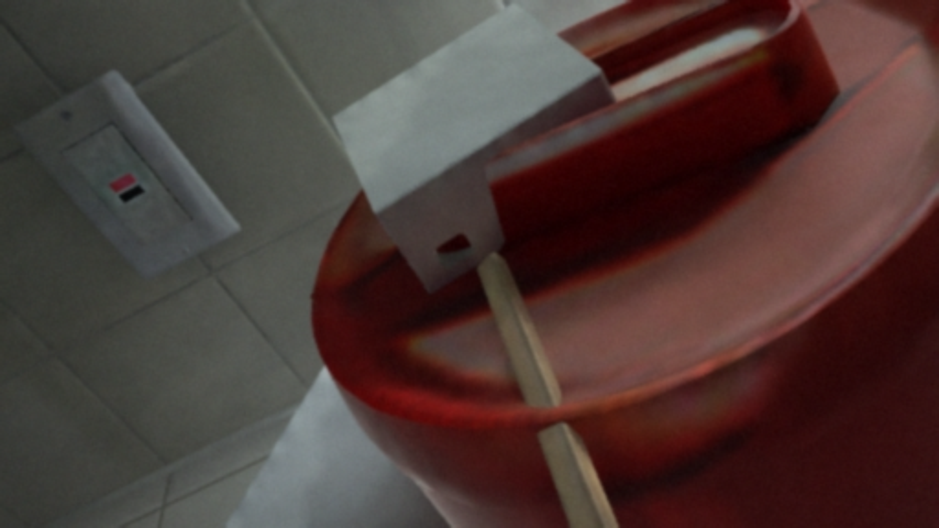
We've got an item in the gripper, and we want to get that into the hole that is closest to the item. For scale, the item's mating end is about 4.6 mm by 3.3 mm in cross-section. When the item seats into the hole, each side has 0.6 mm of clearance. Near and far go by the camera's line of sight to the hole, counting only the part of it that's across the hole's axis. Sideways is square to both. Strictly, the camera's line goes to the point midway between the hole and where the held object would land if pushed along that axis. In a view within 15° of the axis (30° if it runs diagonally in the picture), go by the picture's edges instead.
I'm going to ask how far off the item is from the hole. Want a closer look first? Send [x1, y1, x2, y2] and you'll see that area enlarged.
[420, 170, 610, 360]
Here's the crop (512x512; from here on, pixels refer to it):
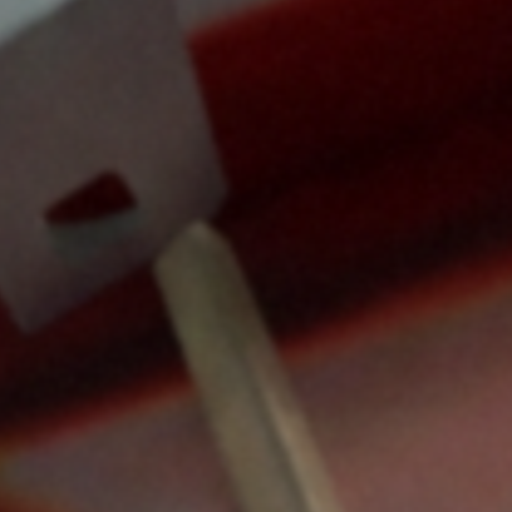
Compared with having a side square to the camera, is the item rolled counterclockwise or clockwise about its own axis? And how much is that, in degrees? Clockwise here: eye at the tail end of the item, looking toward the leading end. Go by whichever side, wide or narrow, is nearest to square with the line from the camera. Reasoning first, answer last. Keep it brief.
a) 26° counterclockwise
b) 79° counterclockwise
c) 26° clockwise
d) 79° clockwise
Across its leading end, its midline runs from [166, 281] to [216, 232]
Square to the camera, that would run from [158, 270] to [224, 243]
So it's rolled about 26° counterclockwise
Answer: a
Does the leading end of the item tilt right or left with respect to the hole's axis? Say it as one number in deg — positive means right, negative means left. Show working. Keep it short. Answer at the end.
Leading end at [191, 257]
20 mm back along its center line: [261, 434]
If it were straight, that would be at [291, 419]
The difference has a component of 32.8 px left
At about 17.86 px/mm, that's 32.8 / 17.86 = 1.8 mm
Its tail end leans asin(1.8 / 20) = 5° that way, so its leading end points right
Answer: 5
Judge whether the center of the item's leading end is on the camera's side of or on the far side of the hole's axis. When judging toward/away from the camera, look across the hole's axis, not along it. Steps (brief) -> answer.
Leading end at [191, 257], hole at [91, 217]
Gap along the axis ≈ 3.2 mm
Pushed straight in, it lands at [177, 234]
Its miss has a component of 58.2 px away from the camera
Scale that way ≈ 13.7 px/mm
Offset = 58.2 / 13.7 = 4.2 mm
Answer: far side
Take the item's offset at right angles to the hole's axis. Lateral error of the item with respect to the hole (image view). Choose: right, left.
Right
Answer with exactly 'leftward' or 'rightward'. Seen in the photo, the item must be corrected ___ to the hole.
leftward
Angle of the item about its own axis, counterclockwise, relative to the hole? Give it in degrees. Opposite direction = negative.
17
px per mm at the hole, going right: 16.0
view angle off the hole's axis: 30°
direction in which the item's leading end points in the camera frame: [-0.18, -0.49, 0.85]
